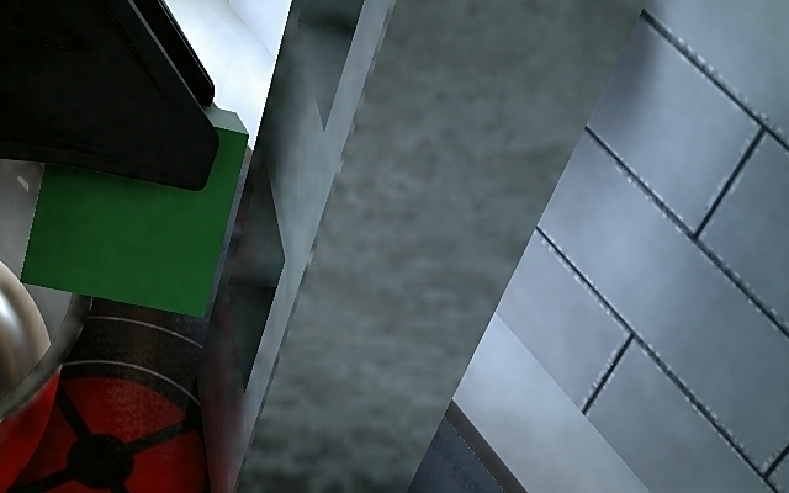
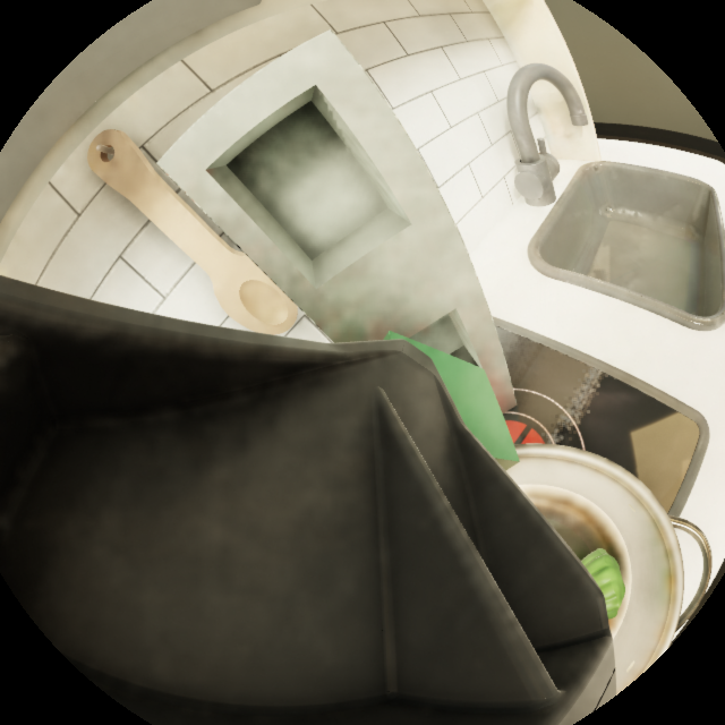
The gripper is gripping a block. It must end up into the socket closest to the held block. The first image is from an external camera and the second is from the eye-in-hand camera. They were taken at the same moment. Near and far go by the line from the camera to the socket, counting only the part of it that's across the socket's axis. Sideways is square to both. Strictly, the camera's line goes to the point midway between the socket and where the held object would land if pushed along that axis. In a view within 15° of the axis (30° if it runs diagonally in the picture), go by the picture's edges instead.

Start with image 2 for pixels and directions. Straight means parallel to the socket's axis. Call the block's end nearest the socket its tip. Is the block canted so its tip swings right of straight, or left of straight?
Right
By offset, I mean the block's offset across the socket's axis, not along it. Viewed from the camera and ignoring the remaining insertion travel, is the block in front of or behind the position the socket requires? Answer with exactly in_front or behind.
in_front
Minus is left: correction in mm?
8 mm
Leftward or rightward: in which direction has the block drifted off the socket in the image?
Leftward
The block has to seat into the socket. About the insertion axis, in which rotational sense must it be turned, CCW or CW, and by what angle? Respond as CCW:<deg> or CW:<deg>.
CW:31
